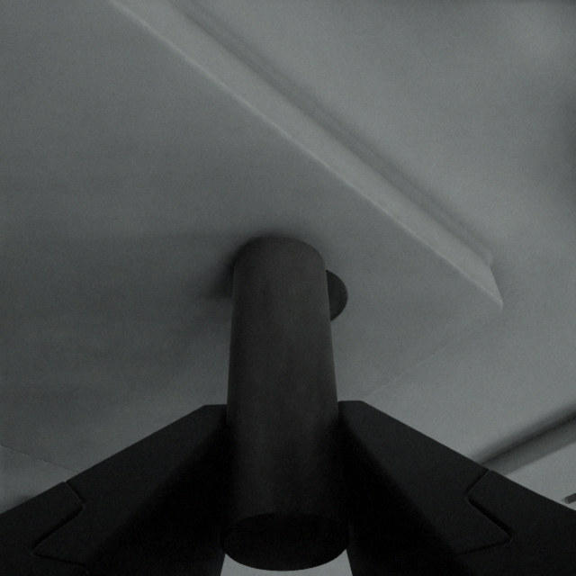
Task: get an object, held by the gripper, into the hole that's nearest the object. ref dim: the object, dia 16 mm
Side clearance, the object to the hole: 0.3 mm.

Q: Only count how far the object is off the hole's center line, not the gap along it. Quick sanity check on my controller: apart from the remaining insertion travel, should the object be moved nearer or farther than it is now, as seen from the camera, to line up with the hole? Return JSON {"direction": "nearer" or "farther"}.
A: {"direction": "farther"}
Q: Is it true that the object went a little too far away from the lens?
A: No
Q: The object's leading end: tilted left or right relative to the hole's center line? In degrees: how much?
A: 1° right
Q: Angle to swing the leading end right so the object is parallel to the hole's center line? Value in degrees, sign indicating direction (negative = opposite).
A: -1
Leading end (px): [279, 270]
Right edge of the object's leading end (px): [325, 267]
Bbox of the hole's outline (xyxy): [257, 266, 346, 329]
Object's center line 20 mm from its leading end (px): [281, 359]
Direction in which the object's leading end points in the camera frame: [-0.02, -0.71, 0.71]
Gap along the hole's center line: 2 mm
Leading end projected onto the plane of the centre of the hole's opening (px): [279, 264]
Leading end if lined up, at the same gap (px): [302, 306]
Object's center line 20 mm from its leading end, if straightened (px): [283, 359]
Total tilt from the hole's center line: 1°
